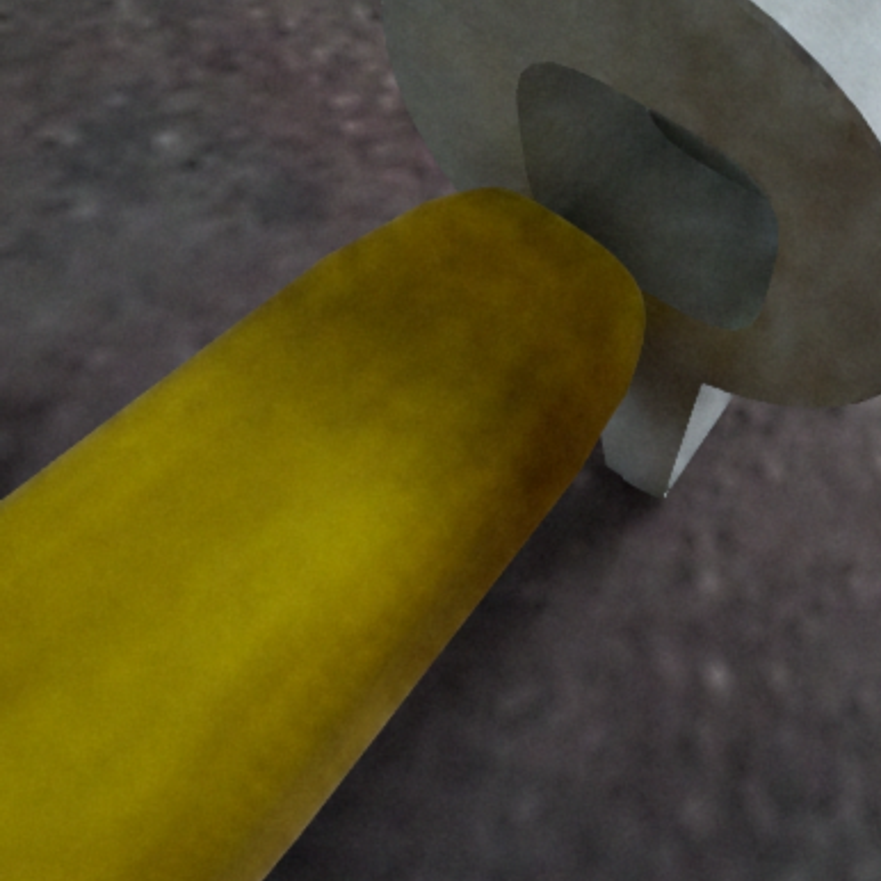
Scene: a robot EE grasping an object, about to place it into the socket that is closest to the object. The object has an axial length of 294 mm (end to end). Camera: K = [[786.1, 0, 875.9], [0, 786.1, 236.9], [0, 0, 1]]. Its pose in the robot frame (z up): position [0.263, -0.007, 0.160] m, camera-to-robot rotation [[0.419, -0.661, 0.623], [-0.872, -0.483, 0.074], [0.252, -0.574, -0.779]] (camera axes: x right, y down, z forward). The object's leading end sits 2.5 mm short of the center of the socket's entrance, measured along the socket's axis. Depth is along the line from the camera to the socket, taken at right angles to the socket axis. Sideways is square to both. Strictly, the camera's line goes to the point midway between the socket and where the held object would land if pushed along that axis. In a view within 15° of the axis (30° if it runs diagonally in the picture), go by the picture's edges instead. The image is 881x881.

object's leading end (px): (574, 261)
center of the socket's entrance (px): (644, 211)
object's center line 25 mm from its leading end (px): (407, 430)
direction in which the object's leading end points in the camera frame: [0.47, -0.68, 0.56]
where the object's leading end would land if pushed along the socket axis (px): (587, 248)

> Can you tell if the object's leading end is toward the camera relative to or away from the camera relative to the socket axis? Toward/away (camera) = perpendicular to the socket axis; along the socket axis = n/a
away

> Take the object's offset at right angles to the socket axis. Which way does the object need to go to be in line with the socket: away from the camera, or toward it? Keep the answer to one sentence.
It needs to go toward the camera.

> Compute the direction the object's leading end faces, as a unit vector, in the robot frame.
[1.00, -0.04, 0.07]

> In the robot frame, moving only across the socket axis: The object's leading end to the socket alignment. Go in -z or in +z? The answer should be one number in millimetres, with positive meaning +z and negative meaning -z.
14

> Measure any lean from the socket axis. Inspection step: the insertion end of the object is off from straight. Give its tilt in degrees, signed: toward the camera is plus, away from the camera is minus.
5°

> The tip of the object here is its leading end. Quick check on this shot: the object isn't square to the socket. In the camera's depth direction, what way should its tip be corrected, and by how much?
Away from the camera, 5°

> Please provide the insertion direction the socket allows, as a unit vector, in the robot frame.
[1.00, 0.00, 0.00]

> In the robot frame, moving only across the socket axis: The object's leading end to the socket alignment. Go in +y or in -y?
-y

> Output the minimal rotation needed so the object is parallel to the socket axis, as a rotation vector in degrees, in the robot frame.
[0, 4, 2]
